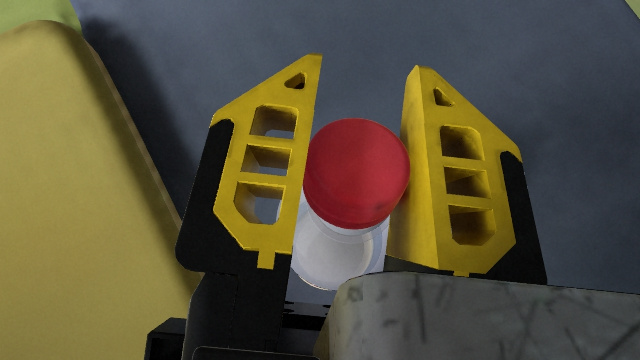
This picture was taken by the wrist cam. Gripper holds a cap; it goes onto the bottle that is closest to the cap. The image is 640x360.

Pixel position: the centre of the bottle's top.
(354,190)

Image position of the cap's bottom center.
(350,184)

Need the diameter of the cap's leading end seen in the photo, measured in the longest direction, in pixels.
97

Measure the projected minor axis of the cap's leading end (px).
84

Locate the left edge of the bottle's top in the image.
(312,189)

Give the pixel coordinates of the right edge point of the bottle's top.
(396,190)

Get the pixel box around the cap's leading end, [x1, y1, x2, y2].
[302, 144, 398, 230]

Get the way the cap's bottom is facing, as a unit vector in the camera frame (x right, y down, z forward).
[-0.10, 0.48, 0.87]

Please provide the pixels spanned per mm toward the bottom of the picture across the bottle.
2.9

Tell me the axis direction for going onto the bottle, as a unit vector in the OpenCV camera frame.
[-0.01, 0.23, 0.97]

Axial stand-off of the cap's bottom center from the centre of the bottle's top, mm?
Unclear from nearly end-on: about 3 to 18 mm. A look from the side would help.

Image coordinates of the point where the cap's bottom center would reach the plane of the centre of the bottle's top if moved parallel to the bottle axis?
(349,188)

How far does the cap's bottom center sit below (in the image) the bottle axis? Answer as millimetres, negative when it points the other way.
-0.4

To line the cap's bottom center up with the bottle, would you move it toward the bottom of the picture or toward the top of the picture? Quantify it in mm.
0.4 mm down

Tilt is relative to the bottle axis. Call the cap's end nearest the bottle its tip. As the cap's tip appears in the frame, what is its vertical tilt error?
Tip tilted down

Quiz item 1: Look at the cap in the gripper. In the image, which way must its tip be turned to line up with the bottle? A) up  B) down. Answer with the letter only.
A

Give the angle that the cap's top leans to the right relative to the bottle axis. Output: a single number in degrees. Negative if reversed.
+5

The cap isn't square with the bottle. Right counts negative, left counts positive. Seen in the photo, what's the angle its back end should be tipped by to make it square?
5°
